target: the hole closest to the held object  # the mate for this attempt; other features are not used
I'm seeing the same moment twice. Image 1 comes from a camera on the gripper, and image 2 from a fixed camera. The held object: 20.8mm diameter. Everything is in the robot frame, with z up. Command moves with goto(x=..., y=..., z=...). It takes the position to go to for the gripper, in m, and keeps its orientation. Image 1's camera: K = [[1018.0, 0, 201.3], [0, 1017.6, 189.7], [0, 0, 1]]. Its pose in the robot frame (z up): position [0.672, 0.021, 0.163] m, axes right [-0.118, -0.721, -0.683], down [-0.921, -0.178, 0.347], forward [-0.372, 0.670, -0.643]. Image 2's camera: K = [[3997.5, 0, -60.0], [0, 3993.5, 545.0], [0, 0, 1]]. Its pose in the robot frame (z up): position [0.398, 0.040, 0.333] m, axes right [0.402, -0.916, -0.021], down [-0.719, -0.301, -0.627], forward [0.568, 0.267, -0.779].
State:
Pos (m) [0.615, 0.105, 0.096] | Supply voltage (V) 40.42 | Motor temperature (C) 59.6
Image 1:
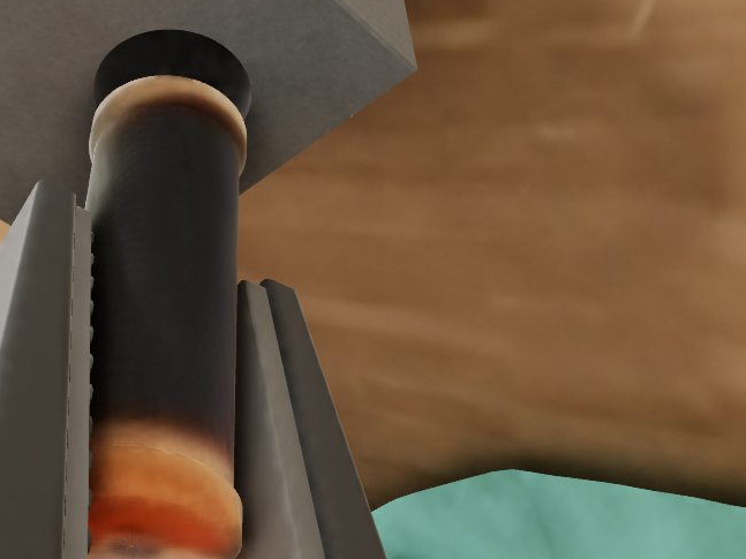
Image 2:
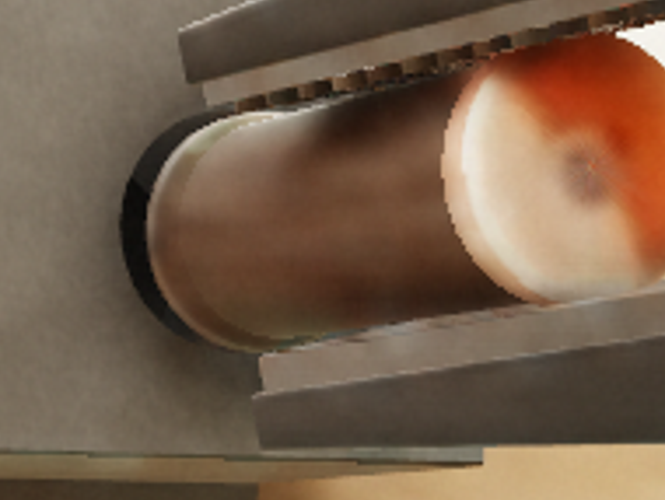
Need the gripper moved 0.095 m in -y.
goto(x=0.615, y=0.010, z=0.096)
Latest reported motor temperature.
59.6 C
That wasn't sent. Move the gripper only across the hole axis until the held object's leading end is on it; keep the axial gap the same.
goto(x=0.616, y=0.104, z=0.096)
